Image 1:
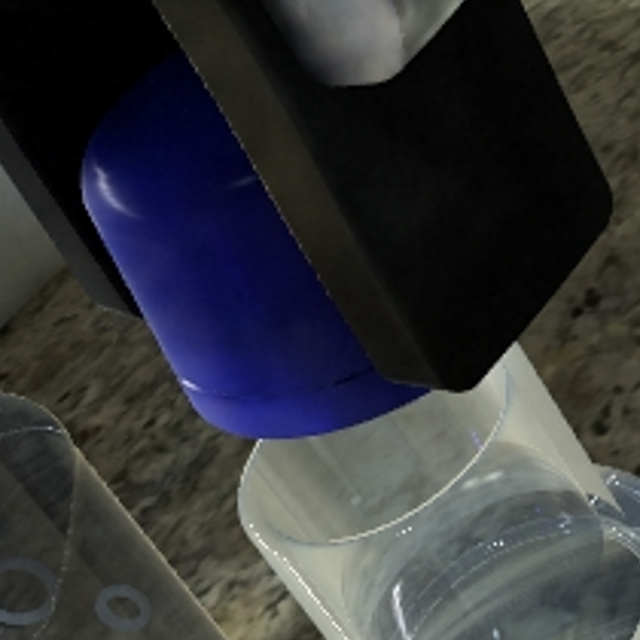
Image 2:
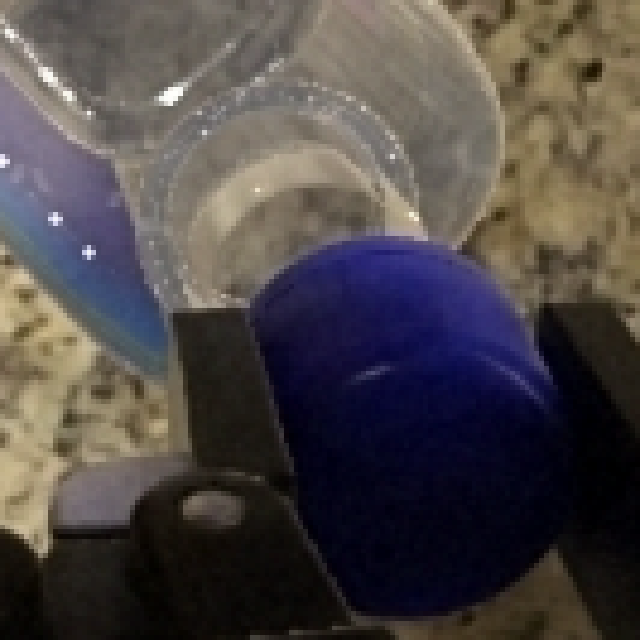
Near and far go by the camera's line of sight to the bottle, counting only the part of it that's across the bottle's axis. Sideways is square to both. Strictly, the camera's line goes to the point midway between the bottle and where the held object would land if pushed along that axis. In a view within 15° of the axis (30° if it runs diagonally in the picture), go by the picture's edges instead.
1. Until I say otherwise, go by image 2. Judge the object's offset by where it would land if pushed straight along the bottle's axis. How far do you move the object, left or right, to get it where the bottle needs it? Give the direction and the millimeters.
0.9 mm left
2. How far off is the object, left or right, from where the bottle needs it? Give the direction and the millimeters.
0.9 mm right
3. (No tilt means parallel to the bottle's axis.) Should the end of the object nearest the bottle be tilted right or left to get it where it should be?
left
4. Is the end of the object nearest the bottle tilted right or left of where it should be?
right
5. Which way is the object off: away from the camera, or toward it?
away
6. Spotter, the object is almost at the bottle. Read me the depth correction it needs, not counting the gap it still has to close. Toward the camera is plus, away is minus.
+9.1 mm
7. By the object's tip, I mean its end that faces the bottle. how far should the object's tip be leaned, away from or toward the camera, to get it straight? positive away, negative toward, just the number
+3°
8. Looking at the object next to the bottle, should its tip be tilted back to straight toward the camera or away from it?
Its tip should be tilted back away from the camera.
